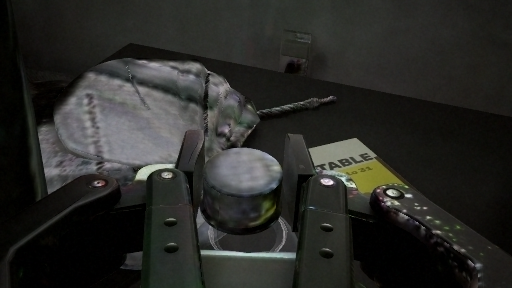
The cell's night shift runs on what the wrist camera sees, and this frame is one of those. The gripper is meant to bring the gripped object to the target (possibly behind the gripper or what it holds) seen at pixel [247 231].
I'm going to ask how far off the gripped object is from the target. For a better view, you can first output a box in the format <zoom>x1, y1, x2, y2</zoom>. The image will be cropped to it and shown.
<zoom>140, 98, 330, 288</zoom>
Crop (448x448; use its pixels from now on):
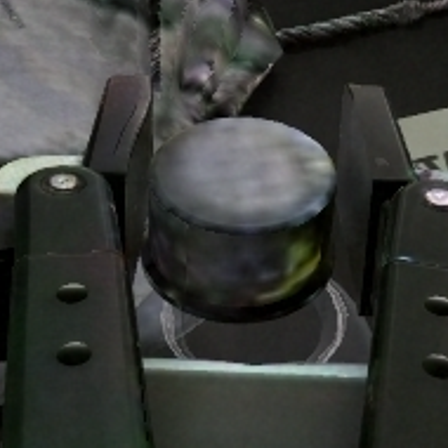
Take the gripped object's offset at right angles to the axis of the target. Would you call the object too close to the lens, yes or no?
Yes
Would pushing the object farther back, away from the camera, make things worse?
No
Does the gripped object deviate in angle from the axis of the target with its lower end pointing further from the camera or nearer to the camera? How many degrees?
Further, 1°
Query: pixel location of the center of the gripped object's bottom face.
(237, 254)
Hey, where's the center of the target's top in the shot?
(253, 314)
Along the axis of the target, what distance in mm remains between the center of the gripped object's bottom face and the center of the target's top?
19.9 mm
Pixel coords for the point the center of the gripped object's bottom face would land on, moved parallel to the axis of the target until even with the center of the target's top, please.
(233, 338)
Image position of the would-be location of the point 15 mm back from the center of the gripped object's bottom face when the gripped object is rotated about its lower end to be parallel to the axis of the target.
(241, 183)
